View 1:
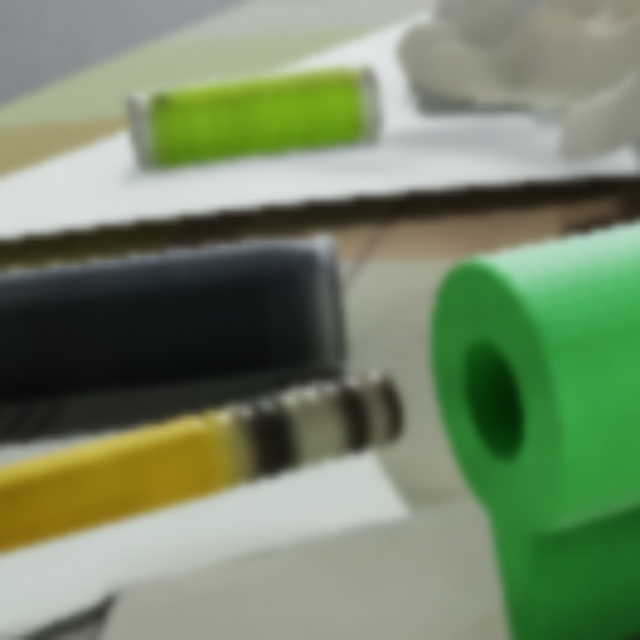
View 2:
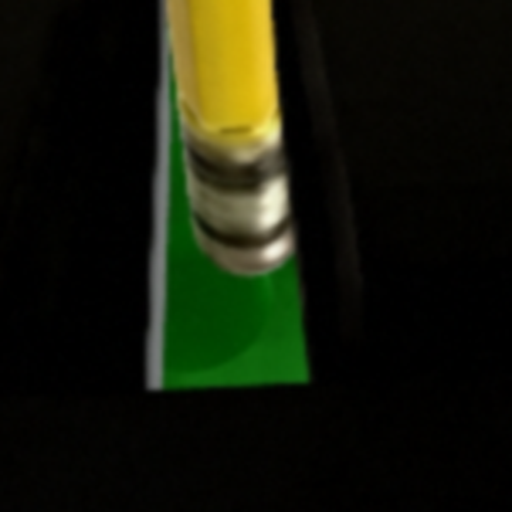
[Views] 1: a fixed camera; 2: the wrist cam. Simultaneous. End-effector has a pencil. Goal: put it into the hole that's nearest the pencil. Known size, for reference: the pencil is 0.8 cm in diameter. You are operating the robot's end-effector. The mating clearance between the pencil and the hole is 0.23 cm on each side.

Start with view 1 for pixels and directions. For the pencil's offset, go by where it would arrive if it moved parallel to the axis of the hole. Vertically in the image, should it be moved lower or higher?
Lower

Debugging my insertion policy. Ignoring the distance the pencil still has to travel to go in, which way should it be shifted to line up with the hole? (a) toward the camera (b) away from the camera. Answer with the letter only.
a
